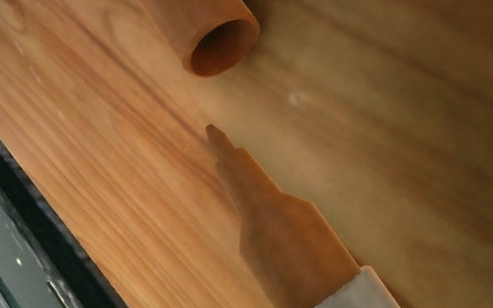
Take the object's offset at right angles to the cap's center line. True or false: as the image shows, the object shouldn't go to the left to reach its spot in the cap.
True
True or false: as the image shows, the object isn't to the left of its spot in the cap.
False
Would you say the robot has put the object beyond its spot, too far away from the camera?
No
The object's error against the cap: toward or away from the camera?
Toward
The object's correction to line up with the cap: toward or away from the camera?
Away
